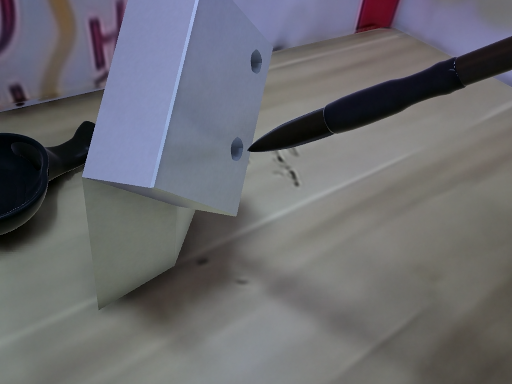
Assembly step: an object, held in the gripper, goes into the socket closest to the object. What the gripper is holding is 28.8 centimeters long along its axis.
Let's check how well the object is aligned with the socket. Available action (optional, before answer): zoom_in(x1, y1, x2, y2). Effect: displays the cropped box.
zoom_in(180, 60, 320, 200)
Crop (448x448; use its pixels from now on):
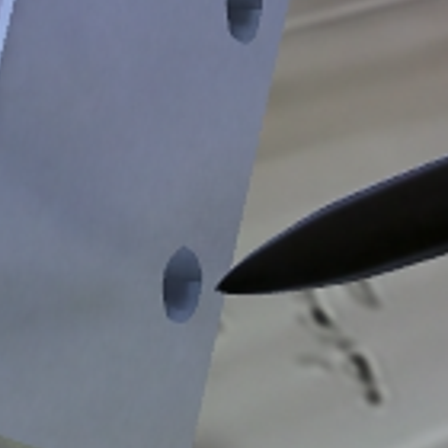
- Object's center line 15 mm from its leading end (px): (321, 250)
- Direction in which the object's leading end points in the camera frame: [-0.74, 0.21, 0.64]
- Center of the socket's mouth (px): (182, 285)
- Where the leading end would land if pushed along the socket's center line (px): (180, 285)
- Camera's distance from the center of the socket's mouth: 17.2 cm

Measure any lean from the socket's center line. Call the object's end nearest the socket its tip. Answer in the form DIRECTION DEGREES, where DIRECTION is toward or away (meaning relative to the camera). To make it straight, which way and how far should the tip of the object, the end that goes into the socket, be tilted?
toward 13

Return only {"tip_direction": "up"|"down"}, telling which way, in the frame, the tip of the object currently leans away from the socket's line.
{"tip_direction": "down"}

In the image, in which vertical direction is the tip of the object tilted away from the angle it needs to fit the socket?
Down
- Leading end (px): (216, 289)
